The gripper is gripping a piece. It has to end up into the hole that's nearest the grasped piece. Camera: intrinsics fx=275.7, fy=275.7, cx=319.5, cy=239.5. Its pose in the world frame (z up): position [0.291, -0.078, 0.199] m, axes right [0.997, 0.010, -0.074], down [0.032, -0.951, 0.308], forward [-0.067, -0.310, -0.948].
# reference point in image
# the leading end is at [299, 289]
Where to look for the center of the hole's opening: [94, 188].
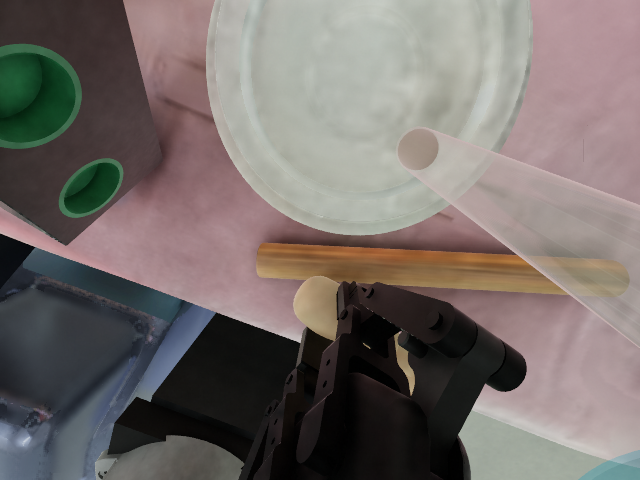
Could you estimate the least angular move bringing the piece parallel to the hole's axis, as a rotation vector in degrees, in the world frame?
[0, 0, 0]
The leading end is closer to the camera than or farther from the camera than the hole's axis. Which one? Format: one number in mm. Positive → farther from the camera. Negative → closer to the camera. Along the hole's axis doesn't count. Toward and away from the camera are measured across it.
2
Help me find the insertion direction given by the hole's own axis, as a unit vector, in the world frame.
[-0.83, 0.55, 0.00]
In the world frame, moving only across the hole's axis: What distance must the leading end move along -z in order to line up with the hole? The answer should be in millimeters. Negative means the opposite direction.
-9
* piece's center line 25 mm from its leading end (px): [331, 310]
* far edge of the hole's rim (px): [110, 197]
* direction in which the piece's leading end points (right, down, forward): [-0.82, -0.56, -0.11]
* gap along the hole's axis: 129 mm
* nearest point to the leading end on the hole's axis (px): [287, 309]
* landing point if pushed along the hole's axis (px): [113, 170]
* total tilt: 0.3°
